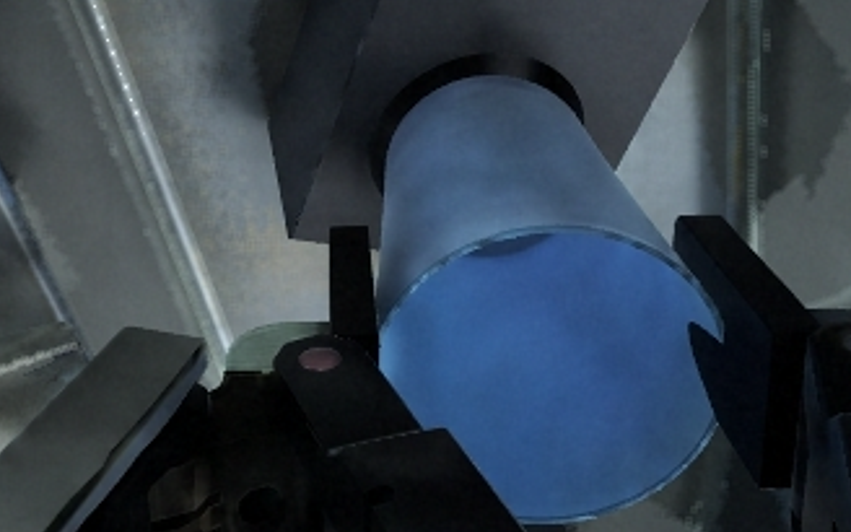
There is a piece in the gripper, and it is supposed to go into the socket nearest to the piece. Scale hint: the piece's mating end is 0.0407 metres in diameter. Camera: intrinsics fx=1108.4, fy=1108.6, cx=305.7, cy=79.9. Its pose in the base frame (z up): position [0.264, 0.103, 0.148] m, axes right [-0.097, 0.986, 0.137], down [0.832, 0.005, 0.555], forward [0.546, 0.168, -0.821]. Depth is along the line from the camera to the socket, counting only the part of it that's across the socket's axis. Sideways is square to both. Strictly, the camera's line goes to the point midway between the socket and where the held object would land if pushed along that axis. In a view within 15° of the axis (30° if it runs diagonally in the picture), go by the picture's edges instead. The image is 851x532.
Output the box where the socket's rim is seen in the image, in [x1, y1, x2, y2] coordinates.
[368, 52, 583, 227]
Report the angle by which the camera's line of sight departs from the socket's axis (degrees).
41°
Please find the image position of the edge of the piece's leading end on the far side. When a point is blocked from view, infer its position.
(521, 249)
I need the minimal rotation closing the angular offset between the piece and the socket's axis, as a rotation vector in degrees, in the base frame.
[-11, 12, 0]
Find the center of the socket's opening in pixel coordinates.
(477, 144)
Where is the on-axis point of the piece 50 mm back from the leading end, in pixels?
(528, 315)
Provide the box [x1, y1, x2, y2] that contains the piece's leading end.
[385, 73, 590, 255]
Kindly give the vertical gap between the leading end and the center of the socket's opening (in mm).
7.0 mm
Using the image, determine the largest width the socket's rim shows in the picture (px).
221 px
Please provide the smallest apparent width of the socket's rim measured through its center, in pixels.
166 px
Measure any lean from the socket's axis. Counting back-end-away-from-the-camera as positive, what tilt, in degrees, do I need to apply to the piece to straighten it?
15 degrees
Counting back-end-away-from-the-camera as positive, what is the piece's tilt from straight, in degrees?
-15 degrees
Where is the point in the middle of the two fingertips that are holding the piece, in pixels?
(518, 261)
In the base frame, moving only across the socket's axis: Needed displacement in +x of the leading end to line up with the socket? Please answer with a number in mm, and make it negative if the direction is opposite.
0.0
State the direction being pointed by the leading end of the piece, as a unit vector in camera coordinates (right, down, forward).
[0.03, -0.37, 0.93]
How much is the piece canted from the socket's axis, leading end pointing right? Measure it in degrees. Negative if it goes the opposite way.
4
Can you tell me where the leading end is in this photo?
(487, 167)
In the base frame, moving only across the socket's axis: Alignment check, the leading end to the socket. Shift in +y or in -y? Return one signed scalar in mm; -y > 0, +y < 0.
0.0
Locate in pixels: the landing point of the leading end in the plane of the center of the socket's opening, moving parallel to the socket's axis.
(477, 144)
